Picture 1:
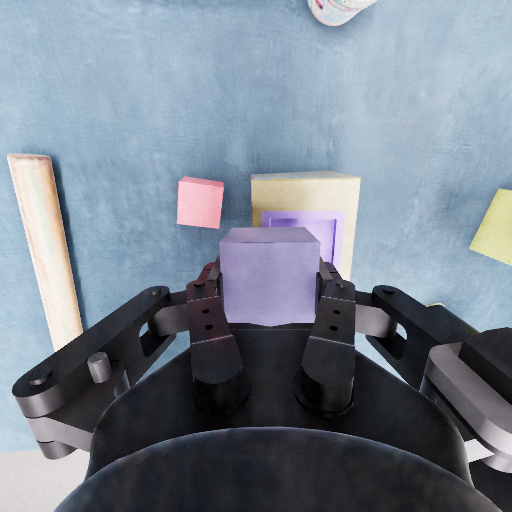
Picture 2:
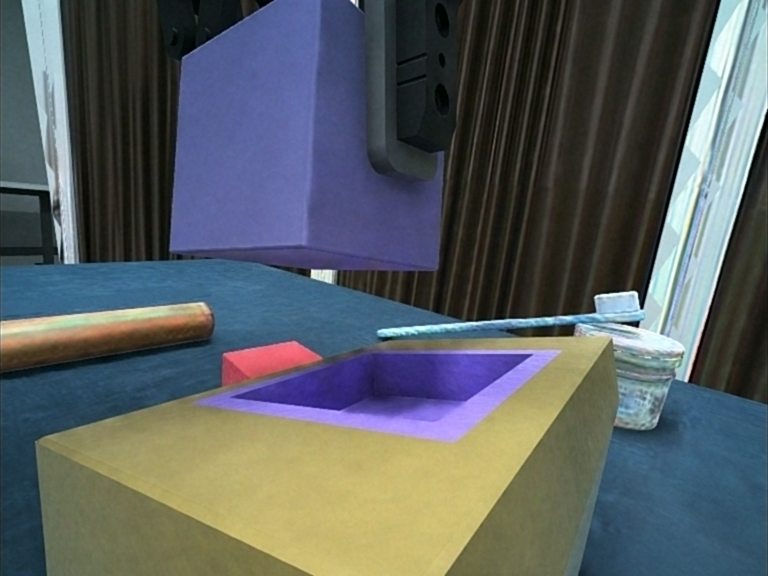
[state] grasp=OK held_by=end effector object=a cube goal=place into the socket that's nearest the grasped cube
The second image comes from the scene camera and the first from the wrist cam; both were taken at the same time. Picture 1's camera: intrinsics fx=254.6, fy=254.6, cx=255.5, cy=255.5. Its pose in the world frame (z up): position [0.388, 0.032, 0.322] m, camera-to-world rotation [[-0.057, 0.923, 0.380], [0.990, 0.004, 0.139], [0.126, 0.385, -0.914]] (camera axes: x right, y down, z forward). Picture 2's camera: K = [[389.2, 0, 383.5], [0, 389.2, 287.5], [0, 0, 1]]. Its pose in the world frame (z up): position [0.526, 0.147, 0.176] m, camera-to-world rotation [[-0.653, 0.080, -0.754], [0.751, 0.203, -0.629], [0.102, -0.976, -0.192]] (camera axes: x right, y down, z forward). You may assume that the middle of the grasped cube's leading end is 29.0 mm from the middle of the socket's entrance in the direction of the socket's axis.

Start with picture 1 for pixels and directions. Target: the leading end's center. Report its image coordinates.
x=268, y=262

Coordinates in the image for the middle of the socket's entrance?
x=301, y=250

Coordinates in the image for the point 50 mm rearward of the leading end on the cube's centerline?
x=269, y=289

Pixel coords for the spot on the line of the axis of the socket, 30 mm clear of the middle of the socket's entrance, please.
x=300, y=264

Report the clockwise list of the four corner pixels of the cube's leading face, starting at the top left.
x=231, y=227, x=305, y=226, x=303, y=295, x=234, y=295

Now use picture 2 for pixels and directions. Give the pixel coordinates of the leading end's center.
x=310, y=262

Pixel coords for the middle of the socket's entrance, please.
x=390, y=374

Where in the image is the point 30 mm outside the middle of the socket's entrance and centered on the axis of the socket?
x=377, y=245

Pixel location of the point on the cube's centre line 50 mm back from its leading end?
x=321, y=76

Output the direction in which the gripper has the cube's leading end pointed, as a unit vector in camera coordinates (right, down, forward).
[-0.06, 1.00, -0.02]

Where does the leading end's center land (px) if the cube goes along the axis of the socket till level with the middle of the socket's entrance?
x=322, y=371

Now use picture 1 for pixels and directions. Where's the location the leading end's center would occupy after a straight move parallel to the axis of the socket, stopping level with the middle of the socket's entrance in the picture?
x=273, y=249

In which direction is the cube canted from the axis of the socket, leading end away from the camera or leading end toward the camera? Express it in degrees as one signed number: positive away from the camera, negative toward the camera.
7

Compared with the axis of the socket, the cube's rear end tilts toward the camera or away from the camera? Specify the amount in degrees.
Toward, 7°

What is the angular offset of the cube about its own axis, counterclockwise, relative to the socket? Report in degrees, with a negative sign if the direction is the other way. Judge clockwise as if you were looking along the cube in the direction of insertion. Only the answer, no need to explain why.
0

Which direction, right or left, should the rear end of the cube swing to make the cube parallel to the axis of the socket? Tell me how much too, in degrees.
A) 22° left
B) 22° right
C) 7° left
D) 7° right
C

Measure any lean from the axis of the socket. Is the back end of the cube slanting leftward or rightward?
It slants rightward.

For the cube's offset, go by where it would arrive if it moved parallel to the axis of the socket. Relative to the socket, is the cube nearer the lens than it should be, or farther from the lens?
Farther

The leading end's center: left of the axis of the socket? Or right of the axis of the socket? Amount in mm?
Left, 22 mm

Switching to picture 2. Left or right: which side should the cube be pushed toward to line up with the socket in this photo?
right
